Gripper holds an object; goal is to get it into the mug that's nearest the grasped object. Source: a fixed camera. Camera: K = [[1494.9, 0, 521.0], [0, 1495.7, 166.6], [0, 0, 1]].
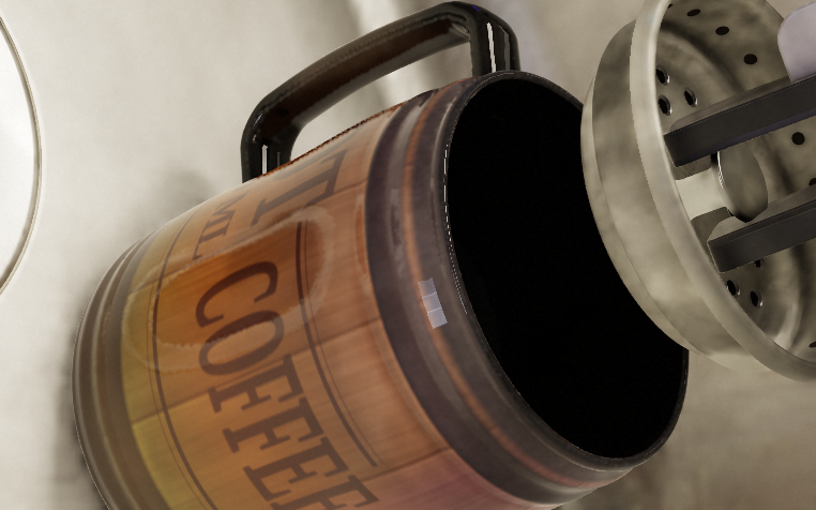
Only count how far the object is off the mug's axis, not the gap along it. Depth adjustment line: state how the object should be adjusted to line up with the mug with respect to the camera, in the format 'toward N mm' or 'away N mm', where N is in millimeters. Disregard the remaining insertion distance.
toward 5.5 mm
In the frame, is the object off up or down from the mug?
up
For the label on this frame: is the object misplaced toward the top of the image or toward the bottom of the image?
Top
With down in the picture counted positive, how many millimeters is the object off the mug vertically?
-3.2 mm
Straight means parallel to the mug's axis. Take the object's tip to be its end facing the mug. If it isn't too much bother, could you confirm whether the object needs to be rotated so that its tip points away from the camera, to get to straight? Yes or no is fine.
No
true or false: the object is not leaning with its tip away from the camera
false
